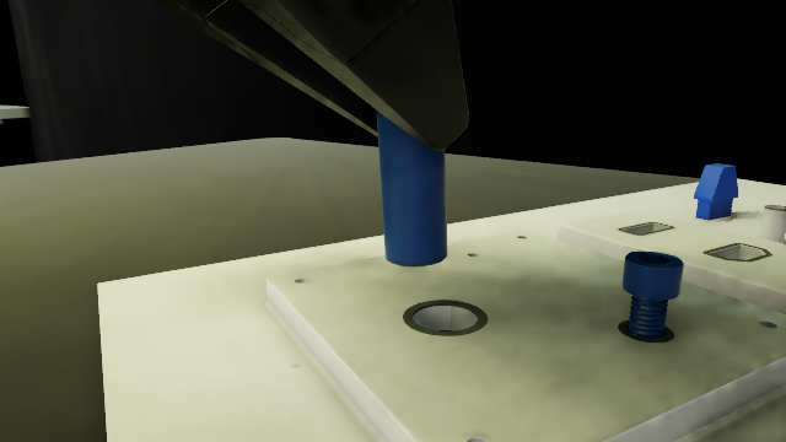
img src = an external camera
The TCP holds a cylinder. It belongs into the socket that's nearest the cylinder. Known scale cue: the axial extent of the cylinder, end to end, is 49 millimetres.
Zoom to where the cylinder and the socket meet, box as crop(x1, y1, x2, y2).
crop(230, 92, 580, 442)
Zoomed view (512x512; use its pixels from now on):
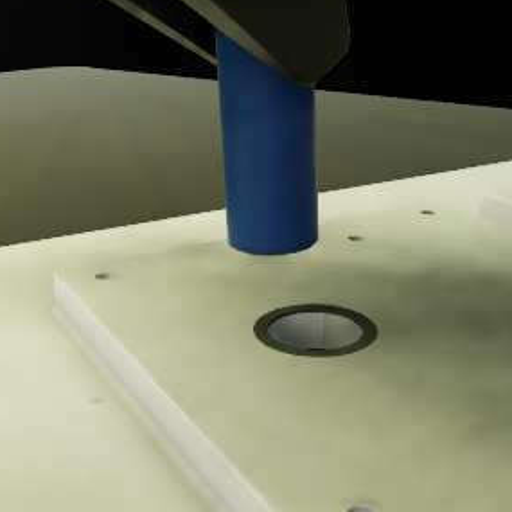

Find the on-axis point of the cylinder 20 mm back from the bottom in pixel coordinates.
[268, 129]

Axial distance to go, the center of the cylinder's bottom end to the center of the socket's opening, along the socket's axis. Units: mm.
16.2 mm

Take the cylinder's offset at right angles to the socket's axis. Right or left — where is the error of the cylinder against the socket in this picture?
Left

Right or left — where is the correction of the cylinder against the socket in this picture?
Right

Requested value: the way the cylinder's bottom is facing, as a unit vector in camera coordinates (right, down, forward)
[0.05, 0.96, 0.27]

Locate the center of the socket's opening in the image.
[314, 328]

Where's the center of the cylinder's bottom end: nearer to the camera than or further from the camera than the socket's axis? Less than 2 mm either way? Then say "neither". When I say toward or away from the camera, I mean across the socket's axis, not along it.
neither

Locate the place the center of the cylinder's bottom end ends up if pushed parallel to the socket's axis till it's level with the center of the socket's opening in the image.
[273, 325]

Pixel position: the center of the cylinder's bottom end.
[273, 240]

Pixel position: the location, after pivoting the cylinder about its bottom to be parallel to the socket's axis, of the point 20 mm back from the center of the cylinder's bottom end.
[272, 129]
